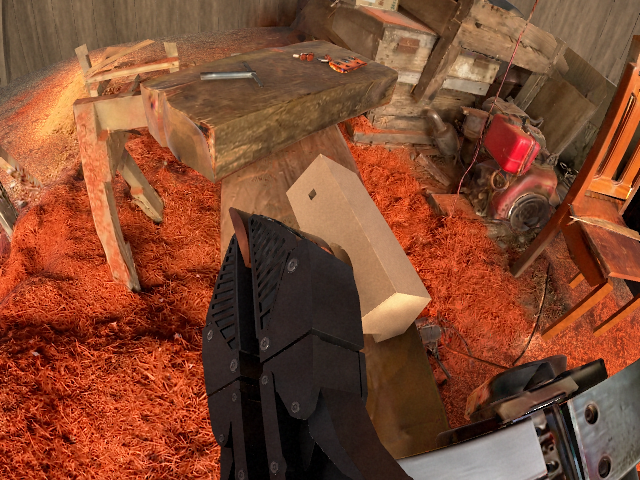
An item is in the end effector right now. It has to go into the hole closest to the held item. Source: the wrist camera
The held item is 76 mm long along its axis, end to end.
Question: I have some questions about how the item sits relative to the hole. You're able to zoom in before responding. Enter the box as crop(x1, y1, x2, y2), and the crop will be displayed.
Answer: crop(220, 140, 430, 350)
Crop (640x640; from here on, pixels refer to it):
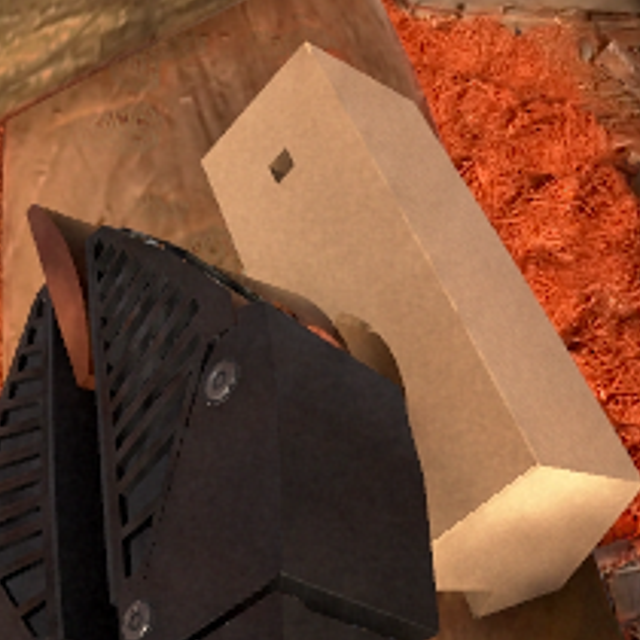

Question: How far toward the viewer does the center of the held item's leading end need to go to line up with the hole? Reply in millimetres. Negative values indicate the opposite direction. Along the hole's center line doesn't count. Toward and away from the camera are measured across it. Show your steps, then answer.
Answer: Leading end at (337, 355), hole at (377, 370)
Gap along the axis ≈ 15.4 mm
Pushed straight in, it lands at (385, 368)
Its miss has a component of 6.6 px toward the viewer
Scale that way ≈ 3.36 px/mm
Offset = 6.6 / 3.36 = 2.0 mm
Final answer: -2.0

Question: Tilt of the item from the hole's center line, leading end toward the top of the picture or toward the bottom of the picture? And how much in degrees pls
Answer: 0 deg

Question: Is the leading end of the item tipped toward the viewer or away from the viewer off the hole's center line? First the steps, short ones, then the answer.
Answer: Leading end at (337, 355)
50 mm back along its center line: (172, 309)
If it were straight, that would be at (144, 302)
The difference has a component of 25.3 px toward the viewer
At about 3.27 px/mm, that's 25.3 / 3.27 = 7.7 mm
Its back end leans asin(7.7 / 50) = 9° that way, so its leading end points away from the viewer
Final answer: Away
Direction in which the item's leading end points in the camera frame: [0.59, 0.19, 0.78]
